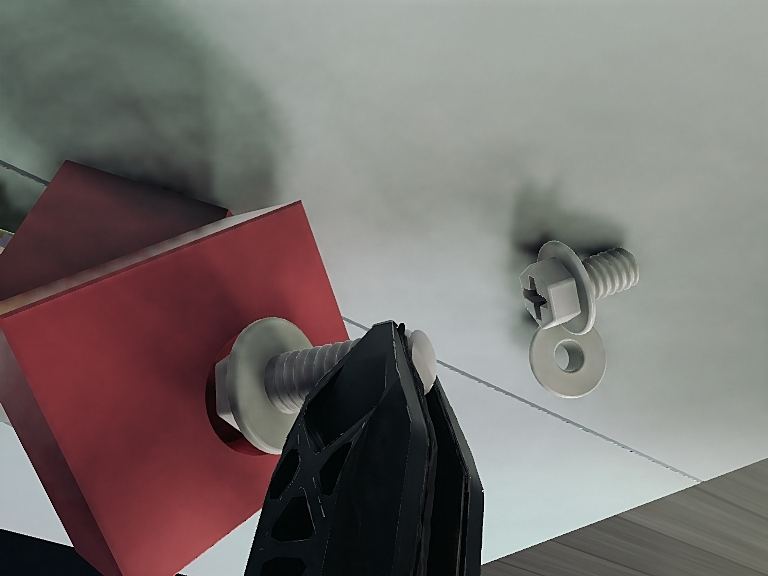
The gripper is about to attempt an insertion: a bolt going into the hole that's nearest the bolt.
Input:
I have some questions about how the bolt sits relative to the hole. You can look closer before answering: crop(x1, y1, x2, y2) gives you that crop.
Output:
crop(70, 110, 520, 560)
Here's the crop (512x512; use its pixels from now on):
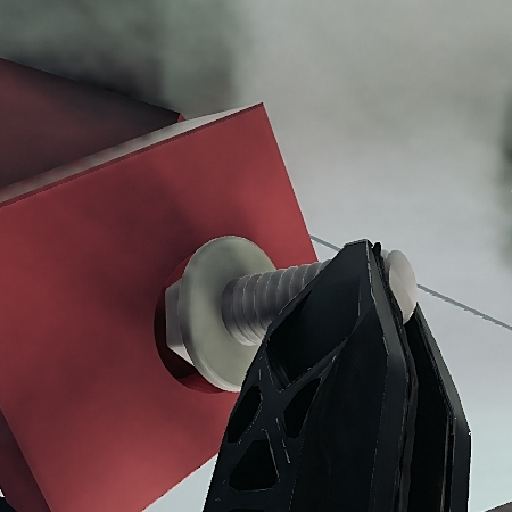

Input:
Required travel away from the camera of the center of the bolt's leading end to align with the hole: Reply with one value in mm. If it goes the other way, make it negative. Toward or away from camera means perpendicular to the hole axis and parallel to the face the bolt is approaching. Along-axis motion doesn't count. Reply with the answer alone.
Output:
10

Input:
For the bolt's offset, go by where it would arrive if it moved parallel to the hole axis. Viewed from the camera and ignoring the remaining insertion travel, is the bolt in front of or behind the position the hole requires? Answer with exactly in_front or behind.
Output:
in_front

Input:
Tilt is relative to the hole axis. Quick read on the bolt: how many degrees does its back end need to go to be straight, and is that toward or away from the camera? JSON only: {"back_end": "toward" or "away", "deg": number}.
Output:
{"back_end": "toward", "deg": 14}

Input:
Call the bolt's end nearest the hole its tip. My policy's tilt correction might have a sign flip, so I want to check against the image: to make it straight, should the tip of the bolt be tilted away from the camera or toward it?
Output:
The tip should be tilted away from the camera.

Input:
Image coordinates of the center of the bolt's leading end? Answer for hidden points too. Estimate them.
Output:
[197, 318]

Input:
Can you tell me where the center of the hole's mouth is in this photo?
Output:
[221, 318]

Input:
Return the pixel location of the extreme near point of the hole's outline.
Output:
[155, 308]

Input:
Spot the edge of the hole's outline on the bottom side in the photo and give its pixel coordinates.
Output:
[207, 393]

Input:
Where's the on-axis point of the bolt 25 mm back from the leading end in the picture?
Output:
[284, 304]

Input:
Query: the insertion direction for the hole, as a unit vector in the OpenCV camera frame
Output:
[-0.68, 0.04, 0.73]

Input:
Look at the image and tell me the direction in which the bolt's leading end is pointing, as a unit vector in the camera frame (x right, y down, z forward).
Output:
[-0.85, 0.20, 0.49]

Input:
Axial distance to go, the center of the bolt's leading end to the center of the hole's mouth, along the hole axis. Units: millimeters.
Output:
6 mm

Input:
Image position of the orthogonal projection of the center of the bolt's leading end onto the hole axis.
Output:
[234, 320]

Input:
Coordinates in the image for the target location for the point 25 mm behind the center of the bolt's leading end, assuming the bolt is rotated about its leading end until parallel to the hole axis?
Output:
[260, 328]

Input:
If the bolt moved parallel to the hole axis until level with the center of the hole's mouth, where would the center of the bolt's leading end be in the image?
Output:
[185, 316]

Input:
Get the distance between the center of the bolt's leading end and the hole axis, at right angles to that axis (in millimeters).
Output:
10
